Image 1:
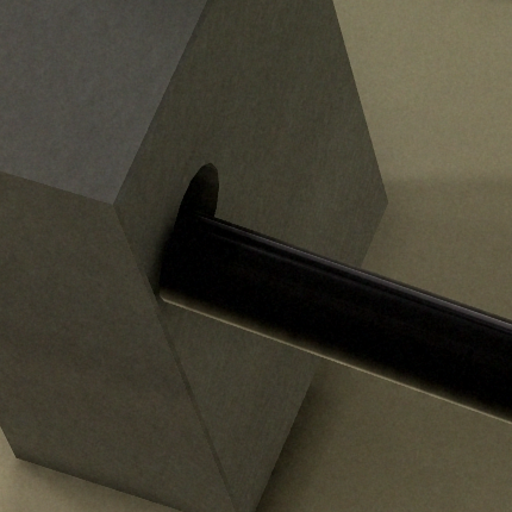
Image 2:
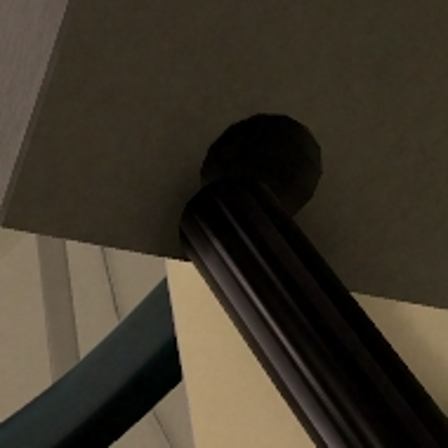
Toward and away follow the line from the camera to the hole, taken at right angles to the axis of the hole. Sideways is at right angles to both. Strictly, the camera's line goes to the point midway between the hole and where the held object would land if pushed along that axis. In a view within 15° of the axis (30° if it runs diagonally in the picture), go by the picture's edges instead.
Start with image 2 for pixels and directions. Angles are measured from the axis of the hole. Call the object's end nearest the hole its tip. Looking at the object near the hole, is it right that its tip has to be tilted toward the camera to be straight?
No
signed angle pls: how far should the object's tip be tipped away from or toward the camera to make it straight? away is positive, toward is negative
+2.8°
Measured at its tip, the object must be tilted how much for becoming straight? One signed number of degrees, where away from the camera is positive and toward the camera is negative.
+2.8°
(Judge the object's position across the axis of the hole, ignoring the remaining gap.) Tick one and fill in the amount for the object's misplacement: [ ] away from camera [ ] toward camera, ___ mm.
Away from camera, 2.2 mm
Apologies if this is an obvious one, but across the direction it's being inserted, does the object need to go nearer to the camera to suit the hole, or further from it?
nearer
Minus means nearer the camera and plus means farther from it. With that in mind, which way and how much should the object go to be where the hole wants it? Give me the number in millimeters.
-2.2 mm
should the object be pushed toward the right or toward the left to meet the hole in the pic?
toward the right
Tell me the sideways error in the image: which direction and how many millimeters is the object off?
Left, 6.1 mm
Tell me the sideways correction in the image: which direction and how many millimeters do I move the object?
Right, 6.1 mm
